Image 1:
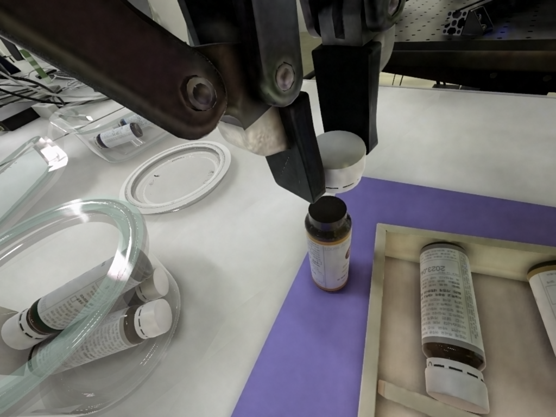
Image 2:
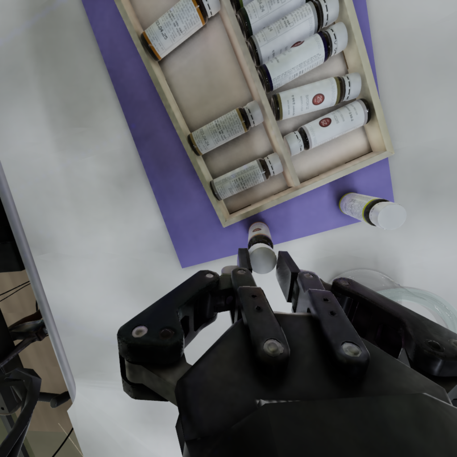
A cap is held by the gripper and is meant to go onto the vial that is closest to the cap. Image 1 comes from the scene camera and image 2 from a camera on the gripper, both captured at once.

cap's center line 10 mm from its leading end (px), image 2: [261, 259]
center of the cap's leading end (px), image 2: [260, 255]
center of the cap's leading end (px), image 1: [335, 174]
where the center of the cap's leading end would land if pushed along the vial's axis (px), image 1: [335, 209]
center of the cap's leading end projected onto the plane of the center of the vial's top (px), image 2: [259, 246]
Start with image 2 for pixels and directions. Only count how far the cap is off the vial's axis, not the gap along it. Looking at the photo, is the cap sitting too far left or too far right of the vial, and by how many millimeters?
Too far left, 1.0 mm
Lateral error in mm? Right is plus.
-1.0 mm
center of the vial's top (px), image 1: [327, 208]
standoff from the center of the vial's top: 0.0218 m
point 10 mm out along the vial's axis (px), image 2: [261, 254]
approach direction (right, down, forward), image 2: [0.11, -0.25, 0.96]
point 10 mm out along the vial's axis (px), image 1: [326, 193]
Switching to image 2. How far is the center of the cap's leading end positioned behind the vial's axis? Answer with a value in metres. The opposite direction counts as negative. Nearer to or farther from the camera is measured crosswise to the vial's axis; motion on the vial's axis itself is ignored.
-0.0038
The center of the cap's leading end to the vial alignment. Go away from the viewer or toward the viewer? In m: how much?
away, 0.0038 m
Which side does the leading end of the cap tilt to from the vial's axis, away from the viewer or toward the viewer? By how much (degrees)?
away, 4 degrees
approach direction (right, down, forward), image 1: [0.18, 0.68, 0.71]
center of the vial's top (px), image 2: [260, 250]
